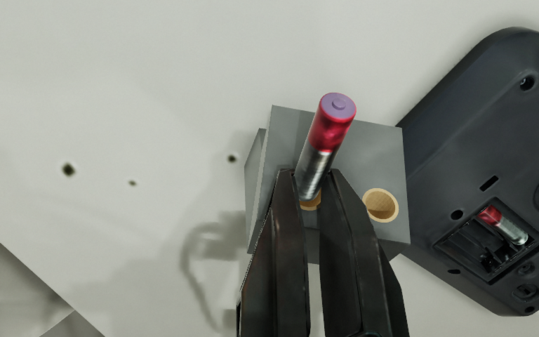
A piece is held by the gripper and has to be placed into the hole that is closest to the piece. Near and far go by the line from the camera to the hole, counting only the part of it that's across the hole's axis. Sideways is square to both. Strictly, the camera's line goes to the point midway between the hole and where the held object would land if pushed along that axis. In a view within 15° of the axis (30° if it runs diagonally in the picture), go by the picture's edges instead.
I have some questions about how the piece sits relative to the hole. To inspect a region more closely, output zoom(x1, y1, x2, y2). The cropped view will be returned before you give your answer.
zoom(250, 110, 370, 230)
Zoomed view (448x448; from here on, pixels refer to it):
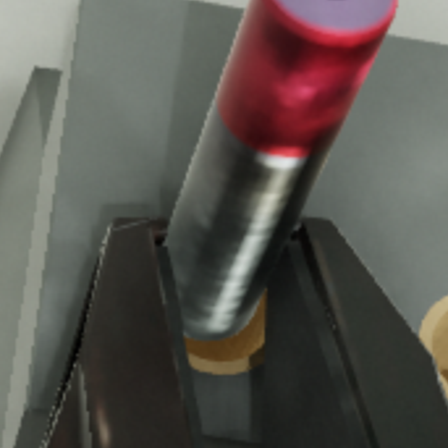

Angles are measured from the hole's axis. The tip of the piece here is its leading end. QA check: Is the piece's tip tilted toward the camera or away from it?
The tip is tilted 4.4° toward the camera.

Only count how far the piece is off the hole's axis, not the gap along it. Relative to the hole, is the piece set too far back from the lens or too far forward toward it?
Too far forward toward the lens, 1.7 mm.

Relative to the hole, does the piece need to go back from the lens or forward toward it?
Back from the lens, 1.7 mm.

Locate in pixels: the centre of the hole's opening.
[215, 308]

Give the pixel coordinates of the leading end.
[200, 298]

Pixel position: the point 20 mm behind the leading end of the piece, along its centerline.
[251, 173]

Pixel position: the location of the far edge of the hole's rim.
[236, 263]

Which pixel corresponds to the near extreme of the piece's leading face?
[180, 339]

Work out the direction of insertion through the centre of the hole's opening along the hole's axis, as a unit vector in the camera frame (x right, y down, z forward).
[-0.14, 0.50, 0.85]

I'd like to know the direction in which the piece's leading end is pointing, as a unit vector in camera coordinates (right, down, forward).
[-0.15, 0.57, 0.81]

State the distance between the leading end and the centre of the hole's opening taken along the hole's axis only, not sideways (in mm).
3.4

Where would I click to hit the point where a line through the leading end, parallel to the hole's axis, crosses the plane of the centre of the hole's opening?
[193, 314]

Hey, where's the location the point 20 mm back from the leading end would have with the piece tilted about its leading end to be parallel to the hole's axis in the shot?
[251, 189]
